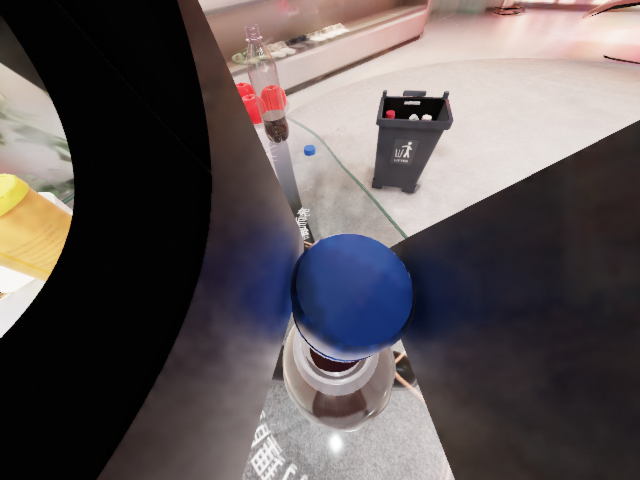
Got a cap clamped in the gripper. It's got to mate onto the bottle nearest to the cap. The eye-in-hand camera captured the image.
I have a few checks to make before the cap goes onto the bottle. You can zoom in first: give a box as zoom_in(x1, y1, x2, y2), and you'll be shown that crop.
zoom_in(190, 240, 420, 470)
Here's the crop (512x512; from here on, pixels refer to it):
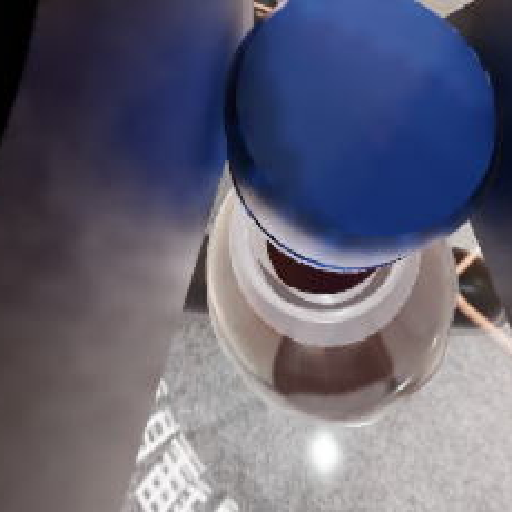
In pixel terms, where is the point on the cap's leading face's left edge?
(228, 142)
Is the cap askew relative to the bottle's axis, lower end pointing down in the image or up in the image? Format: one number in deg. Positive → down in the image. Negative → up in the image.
-3
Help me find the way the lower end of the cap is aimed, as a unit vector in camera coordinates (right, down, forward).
[-0.05, 0.54, 0.84]
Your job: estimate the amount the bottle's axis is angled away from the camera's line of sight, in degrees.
12°
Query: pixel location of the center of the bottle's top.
(319, 205)
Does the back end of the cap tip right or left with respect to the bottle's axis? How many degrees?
right, 8°
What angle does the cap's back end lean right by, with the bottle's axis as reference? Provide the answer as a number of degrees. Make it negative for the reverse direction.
8
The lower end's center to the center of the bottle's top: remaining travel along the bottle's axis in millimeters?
Hard to tell when looking along the axis: probably 1 to 12 mm. A side view would help.
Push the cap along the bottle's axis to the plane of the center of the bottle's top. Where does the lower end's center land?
(339, 158)
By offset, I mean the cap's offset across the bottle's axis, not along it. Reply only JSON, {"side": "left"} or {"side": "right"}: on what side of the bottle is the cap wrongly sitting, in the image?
{"side": "right"}
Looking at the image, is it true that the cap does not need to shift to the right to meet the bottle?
Yes
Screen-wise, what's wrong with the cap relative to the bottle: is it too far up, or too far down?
It's too far up on the screen.
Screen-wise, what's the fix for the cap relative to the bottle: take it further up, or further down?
Take it further down on the screen.
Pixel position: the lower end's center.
(339, 143)
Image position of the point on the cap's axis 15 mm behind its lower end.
(358, 106)
